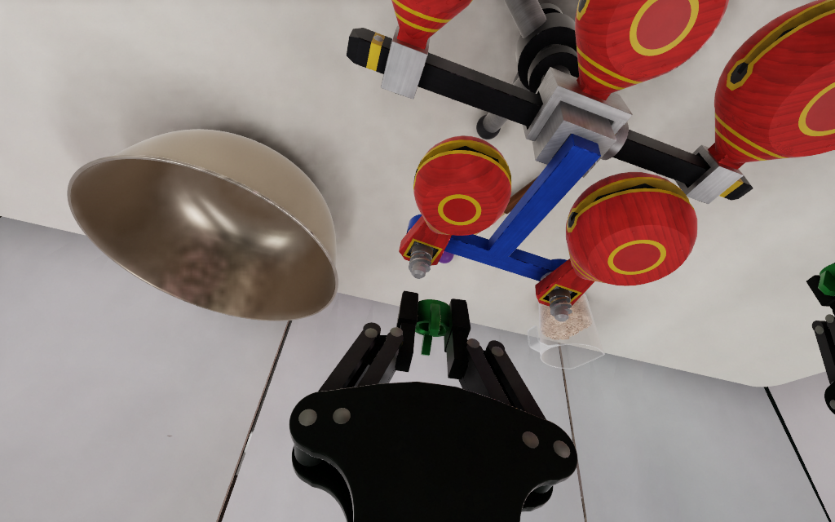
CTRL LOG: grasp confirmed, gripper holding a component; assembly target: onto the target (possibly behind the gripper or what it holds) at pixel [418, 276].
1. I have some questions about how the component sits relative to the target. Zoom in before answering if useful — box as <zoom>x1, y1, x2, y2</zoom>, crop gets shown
<zoom>370, 240, 490, 360</zoom>
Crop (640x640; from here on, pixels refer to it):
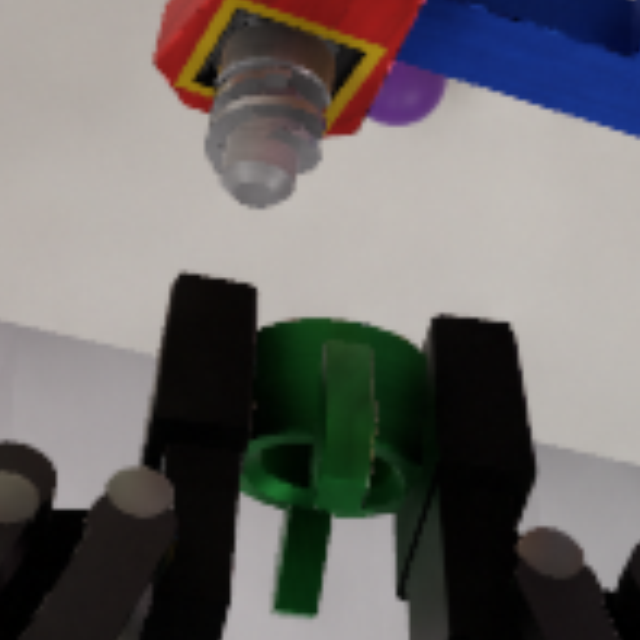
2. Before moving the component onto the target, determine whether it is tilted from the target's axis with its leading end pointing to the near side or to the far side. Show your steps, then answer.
Leading end at [335, 363]
10 mm back along its center line: [324, 466]
If it were straight, that would be at [325, 463]
The difference has a component of 3.7 px to the far side
At about 5.5 px/mm, that's 3.7 / 5.5 = 0.7 mm
Its tail end leans asin(0.7 / 10) = 4° that way, so its leading end points to the near side
Answer: Near side
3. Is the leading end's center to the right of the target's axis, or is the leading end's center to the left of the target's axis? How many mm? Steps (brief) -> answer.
Leading end at [335, 363], target at [256, 195]
Gap along the axis ≈ 13.7 mm
Pushed straight on, it lands at [347, 236]
Its miss has a component of 94.6 px right
Scale that way ≈ 10.83 px/mm
Offset = 94.6 / 10.83 = 8.7 mm
Answer: Right, 8.7 mm
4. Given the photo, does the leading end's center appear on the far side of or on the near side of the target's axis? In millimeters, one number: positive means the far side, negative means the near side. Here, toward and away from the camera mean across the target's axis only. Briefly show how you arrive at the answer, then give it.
Leading end at [335, 363], target at [256, 195]
Gap along the axis ≈ 13.7 mm
Pushed straight on, it lands at [347, 236]
Its miss has a component of 30.3 px to the far side
Scale that way ≈ 6.2 px/mm
Offset = 30.3 / 6.2 = 4.9 mm
Answer: 4.9
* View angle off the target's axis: 55 degrees
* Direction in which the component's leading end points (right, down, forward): [0.12, -0.82, 0.56]
